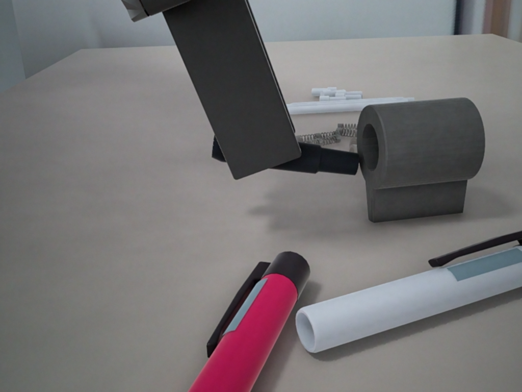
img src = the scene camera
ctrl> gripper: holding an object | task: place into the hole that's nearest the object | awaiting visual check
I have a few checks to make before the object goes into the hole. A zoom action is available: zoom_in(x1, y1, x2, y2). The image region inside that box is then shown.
zoom_in(290, 100, 410, 220)
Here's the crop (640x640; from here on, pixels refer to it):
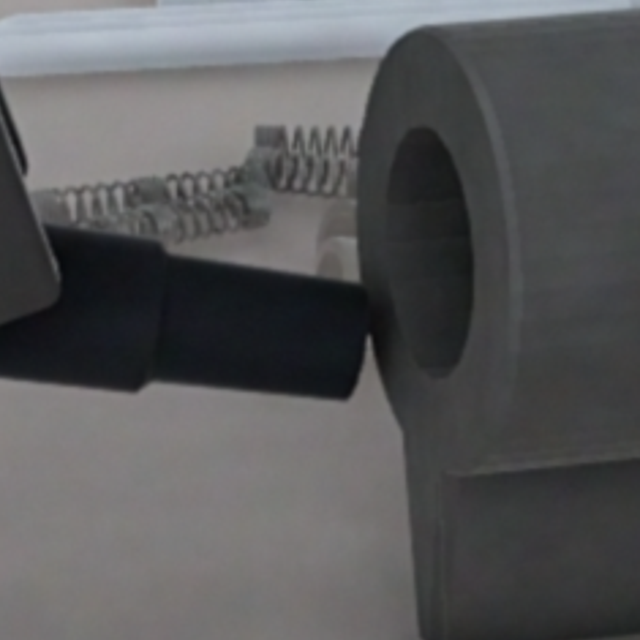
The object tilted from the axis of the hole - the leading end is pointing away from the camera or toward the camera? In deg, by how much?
3.0° toward
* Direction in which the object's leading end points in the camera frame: [0.99, 0.12, 0.11]
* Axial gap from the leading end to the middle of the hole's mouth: 2.2 mm
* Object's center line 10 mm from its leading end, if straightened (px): (204, 356)
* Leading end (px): (351, 342)
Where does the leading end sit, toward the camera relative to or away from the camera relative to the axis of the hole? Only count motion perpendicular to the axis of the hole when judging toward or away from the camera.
Away
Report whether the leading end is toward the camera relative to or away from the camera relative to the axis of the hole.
Away
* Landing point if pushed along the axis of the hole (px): (383, 339)
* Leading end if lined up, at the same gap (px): (394, 255)
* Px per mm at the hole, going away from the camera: 5.4
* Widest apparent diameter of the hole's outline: 254 px
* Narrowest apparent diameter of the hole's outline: 86 px
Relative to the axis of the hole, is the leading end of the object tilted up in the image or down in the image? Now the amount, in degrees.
12.5° down
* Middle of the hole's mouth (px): (428, 252)
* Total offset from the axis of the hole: 11.3 mm
